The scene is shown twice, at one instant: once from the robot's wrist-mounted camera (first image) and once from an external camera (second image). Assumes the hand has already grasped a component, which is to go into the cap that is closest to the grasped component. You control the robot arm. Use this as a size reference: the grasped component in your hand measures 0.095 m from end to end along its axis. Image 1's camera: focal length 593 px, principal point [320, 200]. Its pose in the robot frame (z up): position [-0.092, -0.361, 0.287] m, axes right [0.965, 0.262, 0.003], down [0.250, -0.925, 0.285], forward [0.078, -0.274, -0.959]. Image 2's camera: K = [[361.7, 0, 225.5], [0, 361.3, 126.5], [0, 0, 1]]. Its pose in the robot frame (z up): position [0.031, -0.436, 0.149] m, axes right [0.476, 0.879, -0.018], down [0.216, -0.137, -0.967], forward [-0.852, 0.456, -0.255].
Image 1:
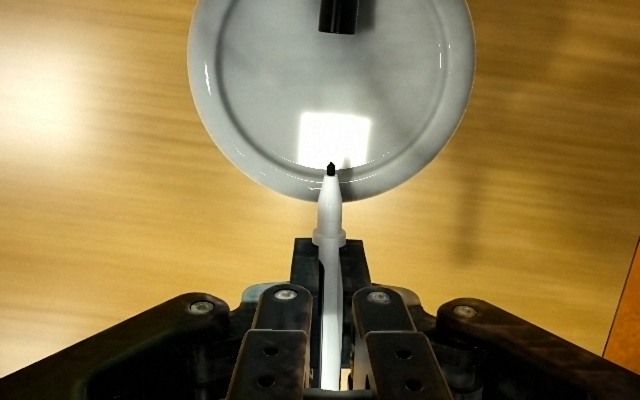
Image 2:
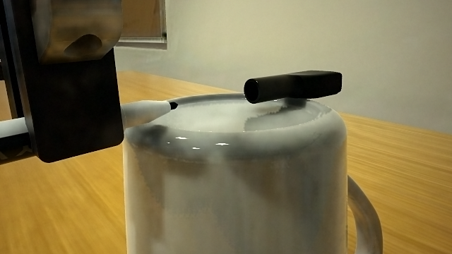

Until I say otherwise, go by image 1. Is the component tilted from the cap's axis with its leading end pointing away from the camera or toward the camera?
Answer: toward
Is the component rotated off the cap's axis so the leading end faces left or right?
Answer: left
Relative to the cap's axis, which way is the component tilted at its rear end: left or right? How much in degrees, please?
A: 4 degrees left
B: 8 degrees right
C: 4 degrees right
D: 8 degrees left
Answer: C
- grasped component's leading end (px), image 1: [331, 160]
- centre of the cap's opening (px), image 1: [336, 33]
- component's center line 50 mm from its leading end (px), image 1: [326, 320]
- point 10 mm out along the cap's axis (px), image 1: [333, 72]
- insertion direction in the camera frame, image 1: [0.09, -0.95, -0.29]
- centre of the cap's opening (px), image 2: [251, 91]
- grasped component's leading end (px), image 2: [178, 104]
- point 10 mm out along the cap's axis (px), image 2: [231, 94]
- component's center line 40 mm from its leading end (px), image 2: [49, 132]
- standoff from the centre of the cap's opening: 34.1 mm
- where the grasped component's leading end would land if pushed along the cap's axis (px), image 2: [254, 91]
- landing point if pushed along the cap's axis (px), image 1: [343, 33]
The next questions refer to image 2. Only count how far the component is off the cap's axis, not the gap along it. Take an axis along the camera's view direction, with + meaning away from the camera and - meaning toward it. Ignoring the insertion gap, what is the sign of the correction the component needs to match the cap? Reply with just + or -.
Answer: +
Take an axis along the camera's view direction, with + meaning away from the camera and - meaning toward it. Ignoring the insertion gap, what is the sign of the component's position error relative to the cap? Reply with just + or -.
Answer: -
